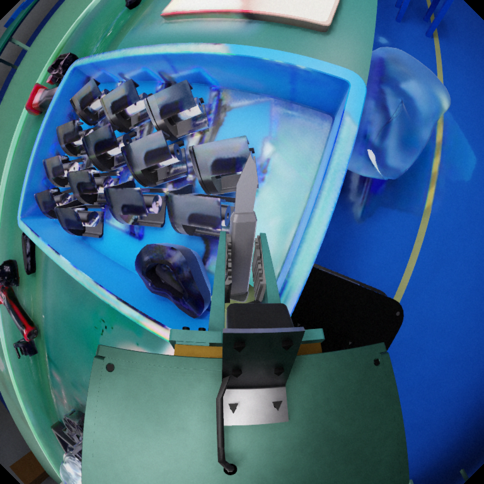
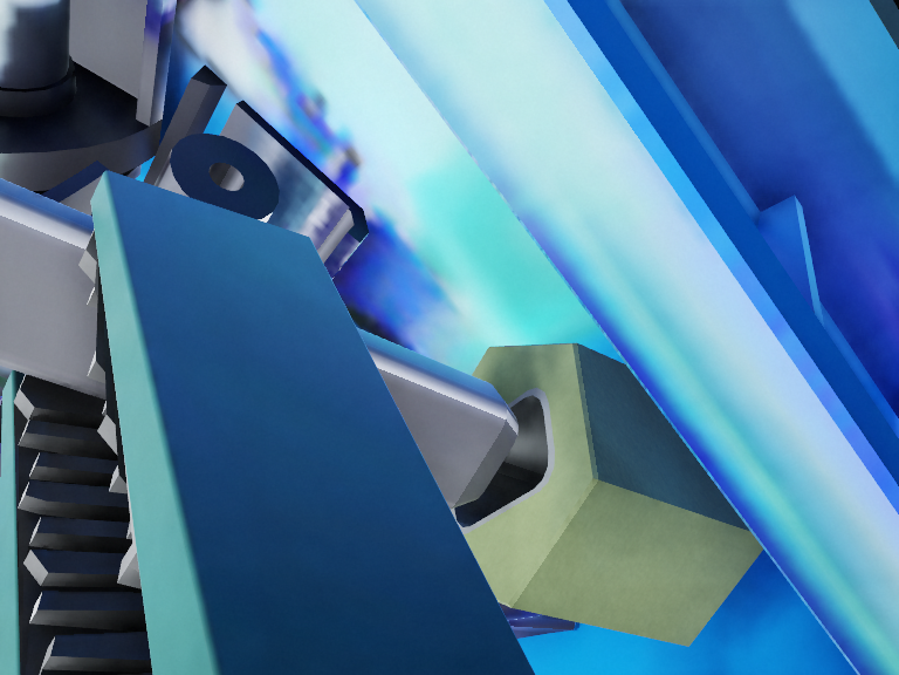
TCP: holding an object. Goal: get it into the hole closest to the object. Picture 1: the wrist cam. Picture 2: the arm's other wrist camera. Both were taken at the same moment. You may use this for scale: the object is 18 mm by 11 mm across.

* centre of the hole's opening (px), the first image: (234, 293)
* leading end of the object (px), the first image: (236, 291)
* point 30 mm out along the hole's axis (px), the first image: (237, 268)
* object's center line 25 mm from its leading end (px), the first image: (239, 270)
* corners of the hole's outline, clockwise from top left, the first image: (225, 284), (248, 290), (244, 302), (220, 296)
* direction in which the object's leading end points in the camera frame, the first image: [-0.08, 0.84, 0.54]
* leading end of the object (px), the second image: (488, 454)
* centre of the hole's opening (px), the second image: (497, 462)
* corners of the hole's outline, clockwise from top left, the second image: (452, 448), (540, 386), (551, 478), (455, 534)
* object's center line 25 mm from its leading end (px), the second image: (335, 396)
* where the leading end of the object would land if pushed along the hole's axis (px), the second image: (505, 459)
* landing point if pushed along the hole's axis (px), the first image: (236, 294)
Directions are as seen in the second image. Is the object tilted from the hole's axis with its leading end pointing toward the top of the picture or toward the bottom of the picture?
down
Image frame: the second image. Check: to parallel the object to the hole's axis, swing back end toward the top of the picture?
no
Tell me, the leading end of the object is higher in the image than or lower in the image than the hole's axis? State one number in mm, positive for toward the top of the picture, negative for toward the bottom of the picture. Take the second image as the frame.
+0.7
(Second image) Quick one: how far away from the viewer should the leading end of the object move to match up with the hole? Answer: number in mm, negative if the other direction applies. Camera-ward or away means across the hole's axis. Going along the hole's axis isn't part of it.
+1.7
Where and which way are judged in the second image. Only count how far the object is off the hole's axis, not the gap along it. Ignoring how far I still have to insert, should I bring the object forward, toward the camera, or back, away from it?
I should bring it back.
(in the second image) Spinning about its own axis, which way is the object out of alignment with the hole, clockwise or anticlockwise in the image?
It's out anticlockwise.
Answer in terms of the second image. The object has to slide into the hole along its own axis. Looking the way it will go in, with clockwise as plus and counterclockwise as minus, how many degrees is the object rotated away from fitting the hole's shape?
-32°
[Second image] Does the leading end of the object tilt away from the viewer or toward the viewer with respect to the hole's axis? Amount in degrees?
toward, 2°
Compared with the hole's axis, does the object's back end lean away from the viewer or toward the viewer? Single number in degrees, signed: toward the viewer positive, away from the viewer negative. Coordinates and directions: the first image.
-3
